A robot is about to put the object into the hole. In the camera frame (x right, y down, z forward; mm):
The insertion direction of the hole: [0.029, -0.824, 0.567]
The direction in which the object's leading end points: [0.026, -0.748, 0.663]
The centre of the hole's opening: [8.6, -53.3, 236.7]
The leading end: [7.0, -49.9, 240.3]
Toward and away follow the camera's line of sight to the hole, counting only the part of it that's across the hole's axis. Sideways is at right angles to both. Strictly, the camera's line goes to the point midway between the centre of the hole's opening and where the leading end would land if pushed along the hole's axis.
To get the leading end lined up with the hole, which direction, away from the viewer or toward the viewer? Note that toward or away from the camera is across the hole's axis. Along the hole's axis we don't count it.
toward
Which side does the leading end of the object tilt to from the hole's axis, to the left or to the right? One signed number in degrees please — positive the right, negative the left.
0
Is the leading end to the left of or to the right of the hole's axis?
left
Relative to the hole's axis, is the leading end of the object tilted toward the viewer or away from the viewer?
away
